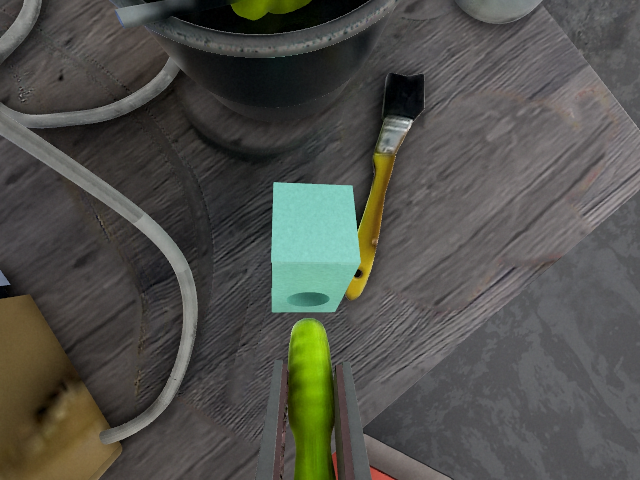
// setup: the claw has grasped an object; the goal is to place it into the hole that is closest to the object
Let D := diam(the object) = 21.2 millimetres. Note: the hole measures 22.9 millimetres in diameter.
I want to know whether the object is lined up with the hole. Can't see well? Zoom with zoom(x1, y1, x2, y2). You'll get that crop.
zoom(170, 240, 410, 480)
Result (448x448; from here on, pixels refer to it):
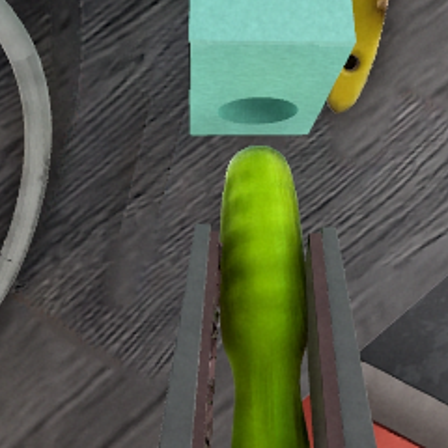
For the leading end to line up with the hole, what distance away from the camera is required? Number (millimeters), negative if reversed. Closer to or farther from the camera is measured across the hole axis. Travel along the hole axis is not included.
-3.0
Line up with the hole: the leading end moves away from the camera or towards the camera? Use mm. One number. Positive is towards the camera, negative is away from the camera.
+3.0
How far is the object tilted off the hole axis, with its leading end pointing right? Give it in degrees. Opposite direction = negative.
-1
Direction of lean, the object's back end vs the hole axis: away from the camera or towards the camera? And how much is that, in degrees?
towards, 15 degrees
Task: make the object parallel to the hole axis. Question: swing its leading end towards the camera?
yes
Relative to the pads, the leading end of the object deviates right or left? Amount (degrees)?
left, 3 degrees
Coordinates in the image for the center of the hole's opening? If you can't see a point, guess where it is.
(257,111)
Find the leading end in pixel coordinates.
(257,153)
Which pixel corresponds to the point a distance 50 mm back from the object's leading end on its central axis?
(266,350)
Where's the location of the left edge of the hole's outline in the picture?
(217,112)
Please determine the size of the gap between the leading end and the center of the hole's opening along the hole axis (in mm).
11.2 mm
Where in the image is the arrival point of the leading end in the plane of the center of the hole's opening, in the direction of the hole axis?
(256,115)
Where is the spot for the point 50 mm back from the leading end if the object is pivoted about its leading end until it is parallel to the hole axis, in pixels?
(262,358)
